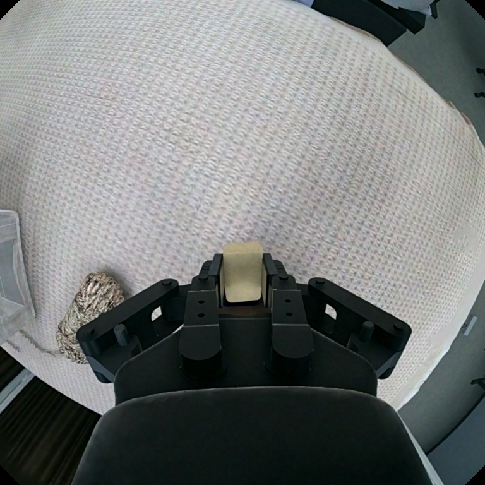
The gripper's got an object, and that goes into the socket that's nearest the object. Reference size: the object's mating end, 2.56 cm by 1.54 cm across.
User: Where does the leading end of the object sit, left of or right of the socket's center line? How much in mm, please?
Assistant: 1.7 mm right
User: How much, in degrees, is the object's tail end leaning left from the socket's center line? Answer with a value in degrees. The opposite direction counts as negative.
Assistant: 0
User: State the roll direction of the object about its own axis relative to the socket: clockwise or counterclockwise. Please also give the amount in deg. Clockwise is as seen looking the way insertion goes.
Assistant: 5° counterclockwise
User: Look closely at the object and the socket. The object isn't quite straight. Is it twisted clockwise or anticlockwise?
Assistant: anticlockwise
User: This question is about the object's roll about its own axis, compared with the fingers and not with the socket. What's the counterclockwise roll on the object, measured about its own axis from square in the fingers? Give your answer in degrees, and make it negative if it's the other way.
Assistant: 7
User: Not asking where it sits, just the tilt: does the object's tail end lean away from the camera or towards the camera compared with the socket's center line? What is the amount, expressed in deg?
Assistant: 2° away
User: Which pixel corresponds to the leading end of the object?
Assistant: (243, 295)
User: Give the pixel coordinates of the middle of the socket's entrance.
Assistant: (240, 297)
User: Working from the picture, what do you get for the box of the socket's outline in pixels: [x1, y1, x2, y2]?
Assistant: [222, 289, 259, 306]
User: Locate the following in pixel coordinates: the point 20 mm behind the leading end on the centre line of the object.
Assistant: (242, 274)
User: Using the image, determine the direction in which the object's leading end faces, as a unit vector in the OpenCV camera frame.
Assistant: [0.00, 0.87, 0.49]
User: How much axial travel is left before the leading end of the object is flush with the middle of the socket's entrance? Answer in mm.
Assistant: 2.4 mm
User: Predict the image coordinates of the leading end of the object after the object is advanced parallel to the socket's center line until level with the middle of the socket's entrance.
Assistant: (243, 297)
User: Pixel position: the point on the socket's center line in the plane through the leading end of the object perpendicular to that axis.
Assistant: (240, 295)
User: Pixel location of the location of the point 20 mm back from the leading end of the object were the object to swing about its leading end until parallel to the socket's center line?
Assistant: (242, 274)
